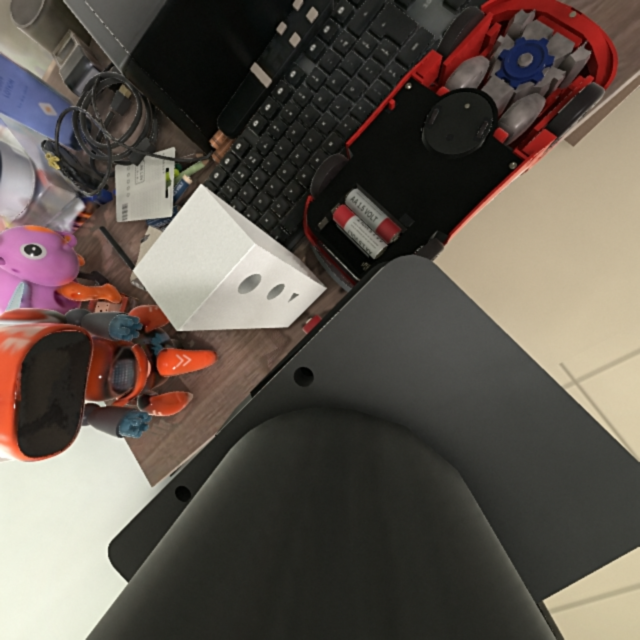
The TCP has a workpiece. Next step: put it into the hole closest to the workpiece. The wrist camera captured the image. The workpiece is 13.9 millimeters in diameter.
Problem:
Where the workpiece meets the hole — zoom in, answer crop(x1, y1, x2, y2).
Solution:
crop(230, 250, 330, 350)
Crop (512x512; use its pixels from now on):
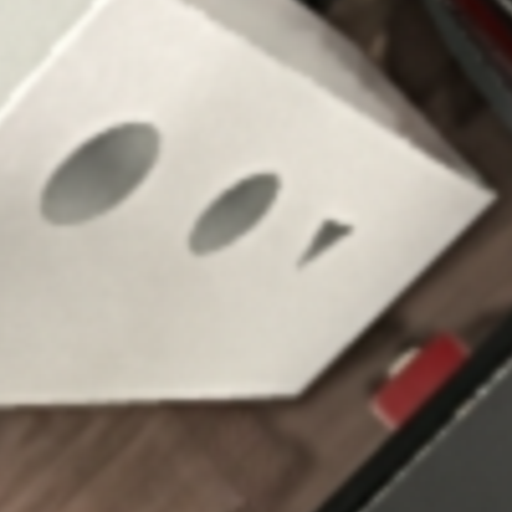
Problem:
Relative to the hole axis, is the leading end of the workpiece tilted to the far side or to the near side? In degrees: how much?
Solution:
7° to the near side
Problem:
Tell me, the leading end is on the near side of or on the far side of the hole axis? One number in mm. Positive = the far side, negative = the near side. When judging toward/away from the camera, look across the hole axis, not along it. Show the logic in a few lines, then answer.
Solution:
Leading end at (401, 360), hole at (234, 214)
Gap along the axis ≈ 31.8 mm
Pushed straight in, it lands at (248, 187)
Its miss has a component of 10.9 px to the near side
Scale that way ≈ 2.97 px/mm
Offset = 10.9 / 2.97 = 3.7 mm
Answer: -3.7
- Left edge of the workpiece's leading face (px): (364, 396)
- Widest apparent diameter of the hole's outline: 114 px
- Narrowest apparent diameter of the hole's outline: 45 px
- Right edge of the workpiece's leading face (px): (439, 325)
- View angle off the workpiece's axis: 84°
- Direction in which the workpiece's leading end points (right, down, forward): [-0.69, -0.72, 0.07]
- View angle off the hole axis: 67°
